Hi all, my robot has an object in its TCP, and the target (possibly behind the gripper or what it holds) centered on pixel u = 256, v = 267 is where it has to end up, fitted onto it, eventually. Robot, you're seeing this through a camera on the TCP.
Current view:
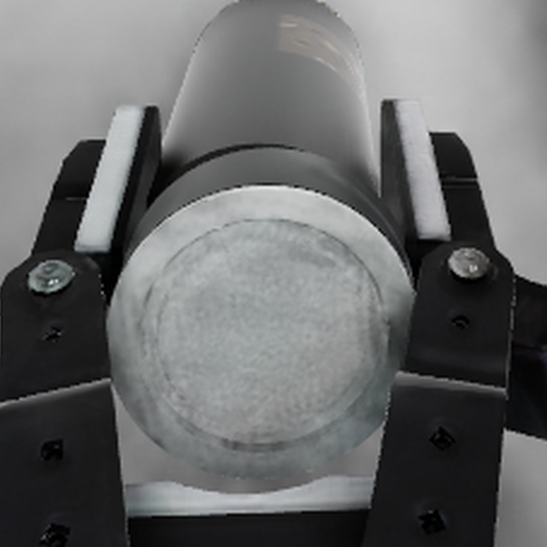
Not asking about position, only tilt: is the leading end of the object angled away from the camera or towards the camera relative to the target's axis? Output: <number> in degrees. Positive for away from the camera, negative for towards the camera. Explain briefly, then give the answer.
Leading end at [267, 284]
10 mm back along its center line: [263, 324]
If it were straight, that would be at [263, 326]
The difference has a component of 1.6 px towards the camera
At about 7.0 px/mm, that's 1.6 / 7.0 = 0.2 mm
Its rear end leans asin(0.2 / 10) = 1° that way, so its leading end points away from the camera
Final answer: 1

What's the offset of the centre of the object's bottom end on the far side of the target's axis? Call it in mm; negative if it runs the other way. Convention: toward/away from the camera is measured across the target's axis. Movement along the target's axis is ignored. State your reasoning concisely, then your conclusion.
Leading end at [267, 284], target at [256, 267]
Gap along the axis ≈ 12.7 mm
Pushed straight on, it lands at [271, 239]
Its miss has a component of 29.1 px towards the camera
Scale that way ≈ 6.07 px/mm
Offset = 29.1 / 6.07 = 4.8 mm
Final answer: -4.8

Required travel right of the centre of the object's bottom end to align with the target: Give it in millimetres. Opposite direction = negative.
-1.9

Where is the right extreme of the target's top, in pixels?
[387, 278]

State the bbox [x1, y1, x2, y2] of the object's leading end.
[123, 148, 409, 417]

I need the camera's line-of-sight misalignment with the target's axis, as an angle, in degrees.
30°

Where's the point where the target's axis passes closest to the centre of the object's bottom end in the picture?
[251, 315]

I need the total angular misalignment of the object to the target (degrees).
1°
